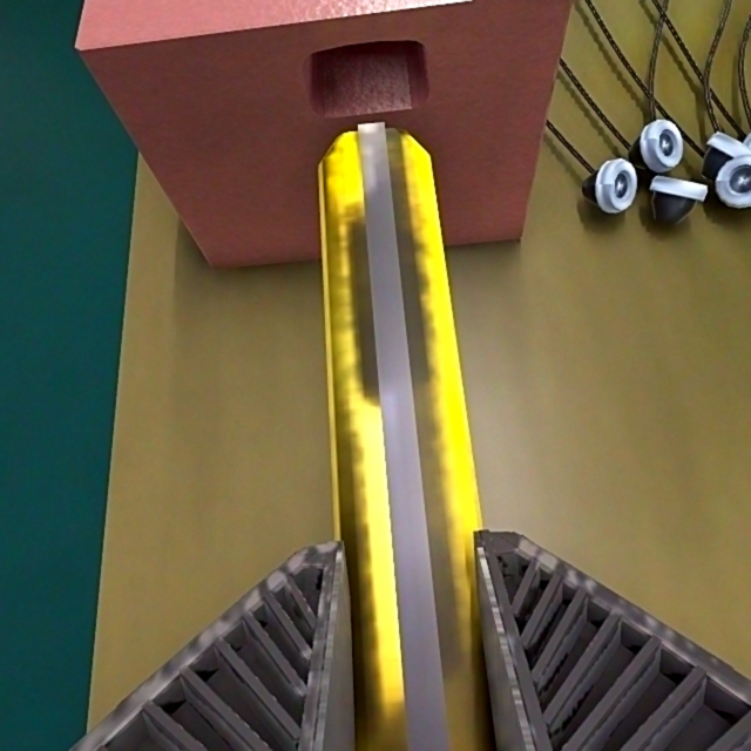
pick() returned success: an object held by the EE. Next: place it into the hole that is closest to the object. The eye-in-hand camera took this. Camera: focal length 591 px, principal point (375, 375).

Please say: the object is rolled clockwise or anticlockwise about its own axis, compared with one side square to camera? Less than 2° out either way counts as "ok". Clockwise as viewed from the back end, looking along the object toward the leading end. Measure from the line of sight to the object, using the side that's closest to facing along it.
ok
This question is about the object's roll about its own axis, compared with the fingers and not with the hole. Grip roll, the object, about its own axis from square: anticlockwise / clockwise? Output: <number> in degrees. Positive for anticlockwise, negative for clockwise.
-1
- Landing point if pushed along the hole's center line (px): (369, 102)
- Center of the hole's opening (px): (367, 80)
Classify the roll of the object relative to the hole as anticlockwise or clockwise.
Clockwise
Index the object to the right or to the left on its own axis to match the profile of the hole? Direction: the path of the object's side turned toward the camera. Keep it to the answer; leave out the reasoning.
Left
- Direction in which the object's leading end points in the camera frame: [-0.07, -0.92, 0.39]
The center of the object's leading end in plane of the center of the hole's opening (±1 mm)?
No
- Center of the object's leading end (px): (372, 149)
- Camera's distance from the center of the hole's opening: 11.5 cm
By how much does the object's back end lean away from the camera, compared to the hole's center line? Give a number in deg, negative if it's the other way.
1
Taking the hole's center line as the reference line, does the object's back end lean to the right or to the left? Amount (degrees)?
Right, 1°
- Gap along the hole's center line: 11 mm
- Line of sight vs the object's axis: 46°
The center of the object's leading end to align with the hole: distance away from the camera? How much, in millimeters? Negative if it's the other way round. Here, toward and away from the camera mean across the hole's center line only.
-5
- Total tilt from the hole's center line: 1°
